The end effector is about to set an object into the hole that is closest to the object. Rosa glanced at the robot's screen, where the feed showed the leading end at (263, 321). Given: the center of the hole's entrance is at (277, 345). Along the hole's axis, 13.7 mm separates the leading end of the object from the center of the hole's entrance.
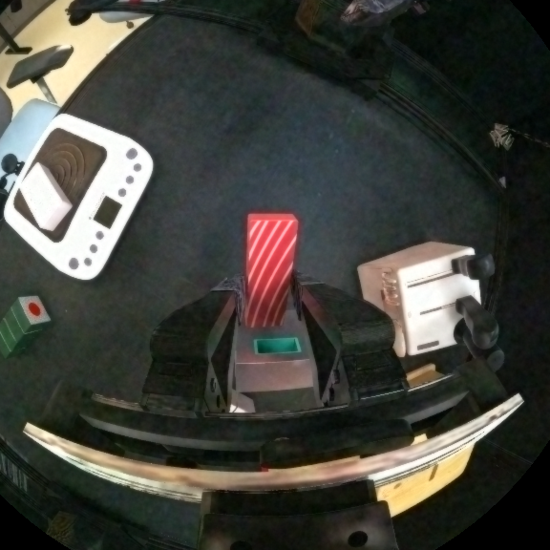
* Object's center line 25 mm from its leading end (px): (266, 293)
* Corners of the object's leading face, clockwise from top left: (244, 317), (280, 315), (283, 325), (246, 328)
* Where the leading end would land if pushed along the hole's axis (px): (262, 335)
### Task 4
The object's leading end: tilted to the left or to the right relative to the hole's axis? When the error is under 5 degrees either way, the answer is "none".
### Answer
none
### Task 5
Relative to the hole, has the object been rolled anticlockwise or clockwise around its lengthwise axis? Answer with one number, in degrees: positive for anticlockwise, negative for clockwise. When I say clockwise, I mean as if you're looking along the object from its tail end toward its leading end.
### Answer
+2
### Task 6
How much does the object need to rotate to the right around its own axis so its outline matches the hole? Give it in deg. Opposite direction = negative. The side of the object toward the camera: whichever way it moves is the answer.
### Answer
-2
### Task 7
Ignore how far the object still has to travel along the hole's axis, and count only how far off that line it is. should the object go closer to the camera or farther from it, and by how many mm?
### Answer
closer to the camera, 8.5 mm
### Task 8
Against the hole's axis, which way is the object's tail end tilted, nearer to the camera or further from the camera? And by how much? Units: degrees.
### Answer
3 degrees nearer
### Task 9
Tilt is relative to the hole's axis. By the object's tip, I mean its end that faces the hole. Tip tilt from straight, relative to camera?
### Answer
3° away from the camera.
